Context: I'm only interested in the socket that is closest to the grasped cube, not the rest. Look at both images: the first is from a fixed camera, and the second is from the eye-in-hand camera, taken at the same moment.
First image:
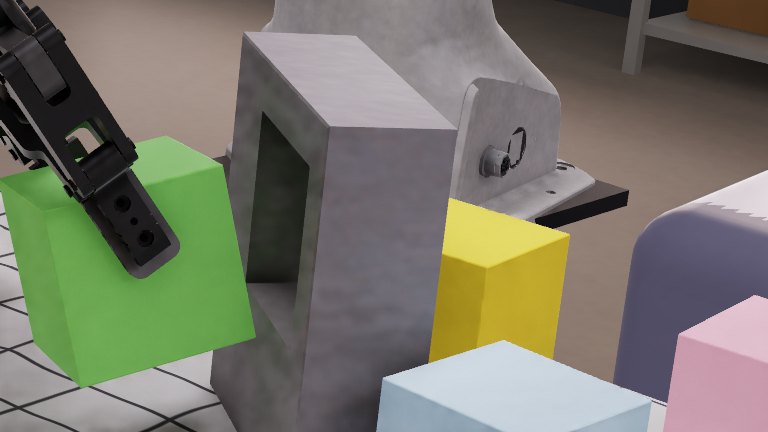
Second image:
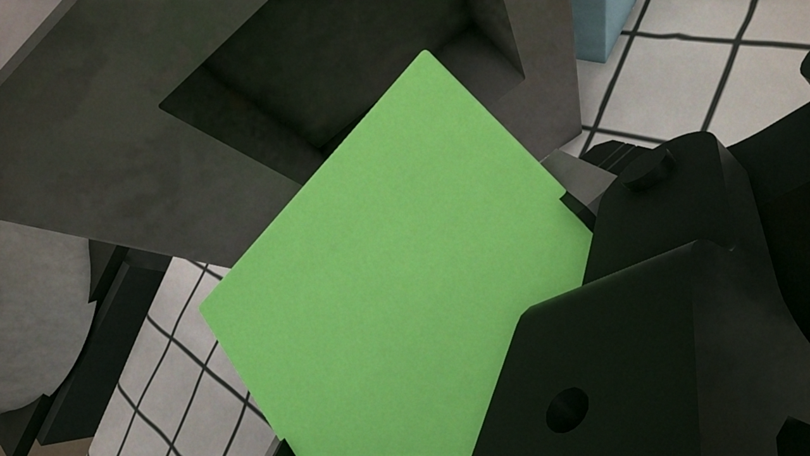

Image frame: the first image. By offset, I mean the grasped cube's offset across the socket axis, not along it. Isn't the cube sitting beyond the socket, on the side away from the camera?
Yes
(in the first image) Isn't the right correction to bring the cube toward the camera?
Yes
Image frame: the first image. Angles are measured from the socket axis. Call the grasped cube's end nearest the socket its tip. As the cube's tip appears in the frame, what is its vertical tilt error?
Tip tilted up
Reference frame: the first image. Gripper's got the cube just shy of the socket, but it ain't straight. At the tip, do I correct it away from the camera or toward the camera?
Toward
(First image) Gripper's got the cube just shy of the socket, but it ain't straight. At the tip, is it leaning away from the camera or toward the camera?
Away
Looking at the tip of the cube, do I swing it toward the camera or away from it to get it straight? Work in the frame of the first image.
Toward
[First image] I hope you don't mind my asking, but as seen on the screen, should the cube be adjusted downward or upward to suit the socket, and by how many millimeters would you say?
Upward, 2.7 mm
